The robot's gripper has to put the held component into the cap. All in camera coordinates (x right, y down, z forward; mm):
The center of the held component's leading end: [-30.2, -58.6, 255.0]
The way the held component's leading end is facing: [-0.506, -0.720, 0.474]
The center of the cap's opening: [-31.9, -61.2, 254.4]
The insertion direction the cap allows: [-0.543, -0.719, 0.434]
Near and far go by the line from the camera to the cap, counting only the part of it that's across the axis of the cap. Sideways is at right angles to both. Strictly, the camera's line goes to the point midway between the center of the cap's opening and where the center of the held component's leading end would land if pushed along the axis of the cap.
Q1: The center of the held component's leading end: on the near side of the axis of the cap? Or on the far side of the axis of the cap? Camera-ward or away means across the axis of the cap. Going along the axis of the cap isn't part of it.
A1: Far side
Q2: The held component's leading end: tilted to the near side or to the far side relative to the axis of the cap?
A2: Far side
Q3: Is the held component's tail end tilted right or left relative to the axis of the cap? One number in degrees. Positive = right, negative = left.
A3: -2
